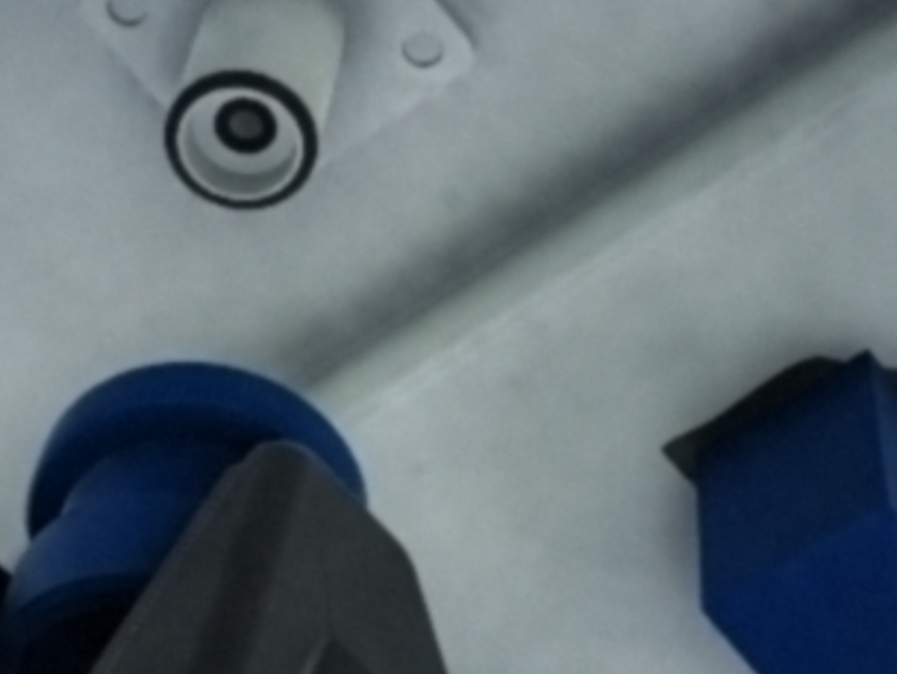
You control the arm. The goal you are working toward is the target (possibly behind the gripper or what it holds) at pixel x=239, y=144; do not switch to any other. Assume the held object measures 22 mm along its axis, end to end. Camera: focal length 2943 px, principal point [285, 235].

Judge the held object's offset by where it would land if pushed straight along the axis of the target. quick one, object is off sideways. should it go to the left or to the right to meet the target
to the left

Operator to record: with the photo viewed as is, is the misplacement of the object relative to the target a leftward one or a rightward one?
Rightward

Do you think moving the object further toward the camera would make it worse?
Yes

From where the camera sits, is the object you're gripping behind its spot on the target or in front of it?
In front
